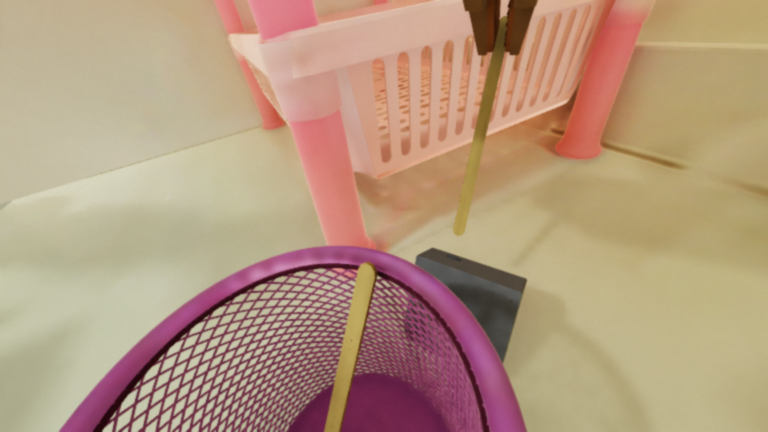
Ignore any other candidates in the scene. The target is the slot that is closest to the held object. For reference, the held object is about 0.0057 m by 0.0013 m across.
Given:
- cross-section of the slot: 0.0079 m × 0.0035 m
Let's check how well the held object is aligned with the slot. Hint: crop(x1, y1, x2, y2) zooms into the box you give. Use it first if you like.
crop(390, 160, 510, 280)
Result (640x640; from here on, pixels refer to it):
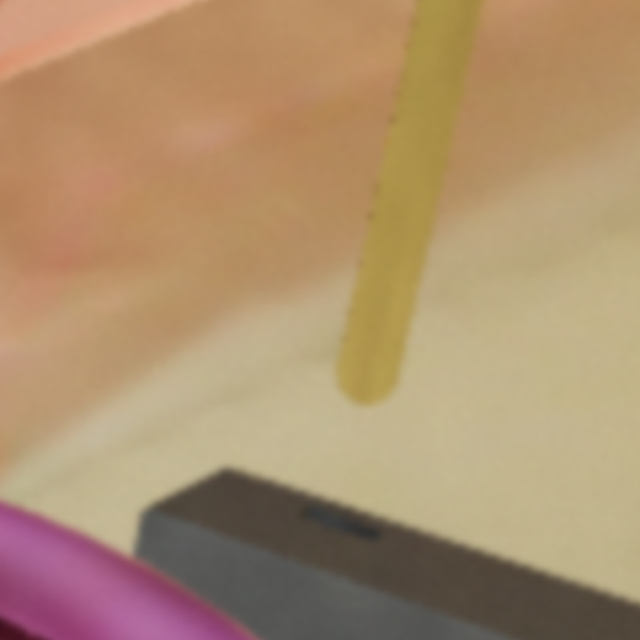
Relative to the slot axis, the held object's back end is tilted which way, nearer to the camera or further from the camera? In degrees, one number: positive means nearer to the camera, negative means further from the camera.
-8
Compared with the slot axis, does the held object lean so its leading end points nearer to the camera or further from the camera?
Nearer
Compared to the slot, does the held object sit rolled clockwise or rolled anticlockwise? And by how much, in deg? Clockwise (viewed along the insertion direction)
Unclear from this view: probably between 9° anticlockwise and 49° anticlockwise. I'd look again from closer, or from another side.
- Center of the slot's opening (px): [340, 523]
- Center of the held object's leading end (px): [360, 403]
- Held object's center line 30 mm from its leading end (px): [429, 94]
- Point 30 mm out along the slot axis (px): [405, 223]
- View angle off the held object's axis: 84°
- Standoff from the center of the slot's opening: 12.2 mm
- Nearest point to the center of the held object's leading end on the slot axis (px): [366, 405]
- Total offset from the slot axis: 0.6 mm
